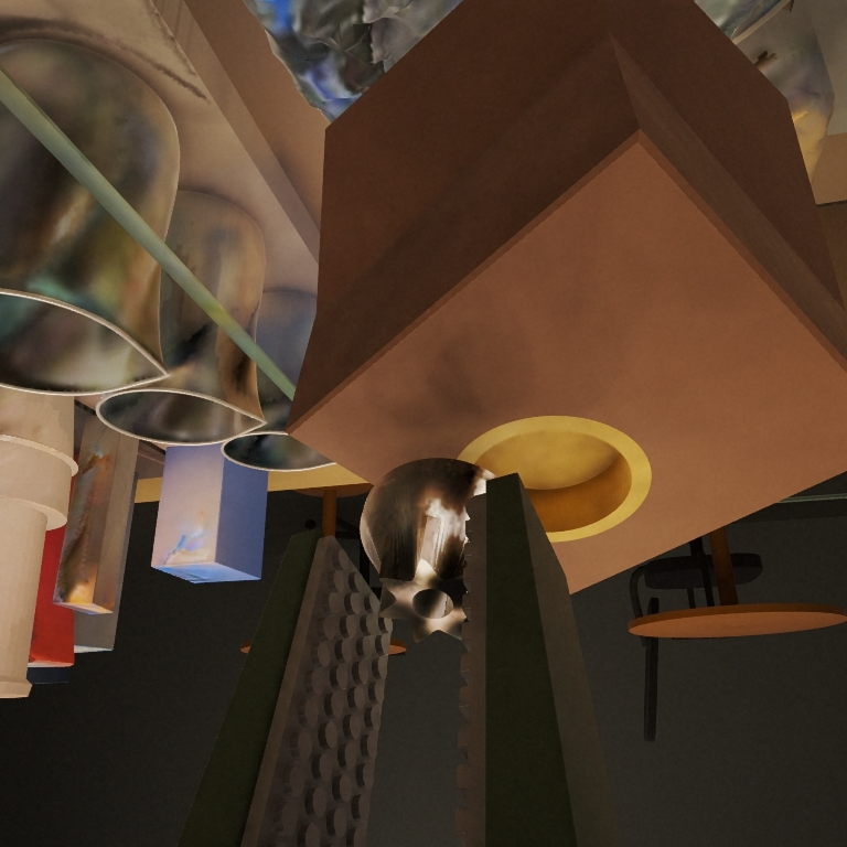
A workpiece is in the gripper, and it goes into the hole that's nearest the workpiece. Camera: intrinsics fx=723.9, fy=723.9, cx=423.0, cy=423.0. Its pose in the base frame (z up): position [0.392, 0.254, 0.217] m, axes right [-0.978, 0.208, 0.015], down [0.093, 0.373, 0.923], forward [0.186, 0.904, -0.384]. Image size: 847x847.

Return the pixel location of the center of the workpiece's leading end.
[443, 525]
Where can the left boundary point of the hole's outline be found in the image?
[468, 485]
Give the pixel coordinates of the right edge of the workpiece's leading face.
[525, 527]
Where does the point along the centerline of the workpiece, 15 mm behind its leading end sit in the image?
[434, 589]
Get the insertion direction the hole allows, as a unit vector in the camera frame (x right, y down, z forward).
[0.06, -0.72, 0.69]
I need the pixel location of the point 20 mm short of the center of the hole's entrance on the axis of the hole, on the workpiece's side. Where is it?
[555, 580]
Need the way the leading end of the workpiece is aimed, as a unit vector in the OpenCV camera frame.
[0.11, -0.52, 0.85]
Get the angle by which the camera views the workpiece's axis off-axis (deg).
40°
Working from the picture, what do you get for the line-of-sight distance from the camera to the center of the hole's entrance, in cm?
13.4 cm
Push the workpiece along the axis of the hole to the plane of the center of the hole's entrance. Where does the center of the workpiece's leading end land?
[446, 465]
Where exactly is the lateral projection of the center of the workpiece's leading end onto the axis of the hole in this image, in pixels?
[553, 545]
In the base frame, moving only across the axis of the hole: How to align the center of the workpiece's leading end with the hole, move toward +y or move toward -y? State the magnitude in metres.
+y, 0.0071 m
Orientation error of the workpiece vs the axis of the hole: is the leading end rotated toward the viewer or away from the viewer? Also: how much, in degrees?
away, 15°
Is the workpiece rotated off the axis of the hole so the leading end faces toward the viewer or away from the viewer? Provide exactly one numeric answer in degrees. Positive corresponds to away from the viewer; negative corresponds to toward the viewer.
15
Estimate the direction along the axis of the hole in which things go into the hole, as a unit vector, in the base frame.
[0.00, 0.37, -0.93]
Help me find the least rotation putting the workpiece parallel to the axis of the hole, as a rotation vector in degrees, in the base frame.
[-15, 0, 0]
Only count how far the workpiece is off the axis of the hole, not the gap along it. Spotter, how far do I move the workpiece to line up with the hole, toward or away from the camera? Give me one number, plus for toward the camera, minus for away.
-5.5 mm
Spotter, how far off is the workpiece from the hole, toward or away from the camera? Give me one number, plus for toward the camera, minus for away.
+5.5 mm
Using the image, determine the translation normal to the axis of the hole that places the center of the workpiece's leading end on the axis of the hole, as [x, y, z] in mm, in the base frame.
[-17.5, 7.1, 2.8]
